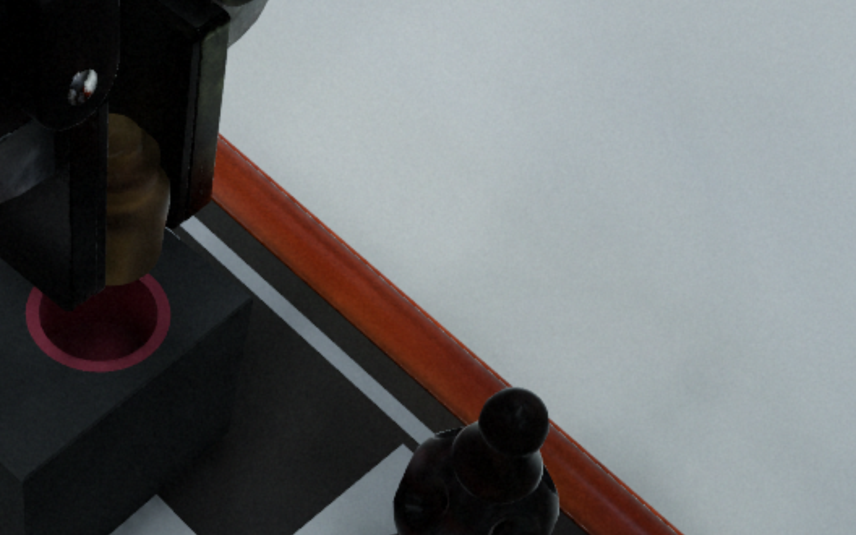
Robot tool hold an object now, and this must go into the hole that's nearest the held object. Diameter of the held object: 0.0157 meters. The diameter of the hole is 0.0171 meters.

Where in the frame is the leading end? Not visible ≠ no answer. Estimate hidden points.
(109, 246)
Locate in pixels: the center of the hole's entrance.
(98, 312)
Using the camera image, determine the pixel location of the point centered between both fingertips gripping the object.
(90, 209)
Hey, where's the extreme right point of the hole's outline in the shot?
(158, 314)
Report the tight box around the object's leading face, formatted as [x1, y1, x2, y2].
[57, 206, 161, 288]
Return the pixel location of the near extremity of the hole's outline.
(96, 361)
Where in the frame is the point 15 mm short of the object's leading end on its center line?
(111, 177)
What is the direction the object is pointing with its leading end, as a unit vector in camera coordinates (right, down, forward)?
[-0.14, 0.56, 0.82]
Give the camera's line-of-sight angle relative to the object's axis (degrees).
37.1
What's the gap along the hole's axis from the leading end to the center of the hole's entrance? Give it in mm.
12 mm
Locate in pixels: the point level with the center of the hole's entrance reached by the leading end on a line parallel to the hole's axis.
(107, 295)
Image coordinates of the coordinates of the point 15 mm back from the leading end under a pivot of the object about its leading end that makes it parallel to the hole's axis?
(113, 174)
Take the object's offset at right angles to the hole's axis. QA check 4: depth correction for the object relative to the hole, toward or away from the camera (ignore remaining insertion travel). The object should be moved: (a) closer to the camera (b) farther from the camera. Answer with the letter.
a
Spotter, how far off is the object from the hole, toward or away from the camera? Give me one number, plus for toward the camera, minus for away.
-3 mm
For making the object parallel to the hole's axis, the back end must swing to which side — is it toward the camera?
No
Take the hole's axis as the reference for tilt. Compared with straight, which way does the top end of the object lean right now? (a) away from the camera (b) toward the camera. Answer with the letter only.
b
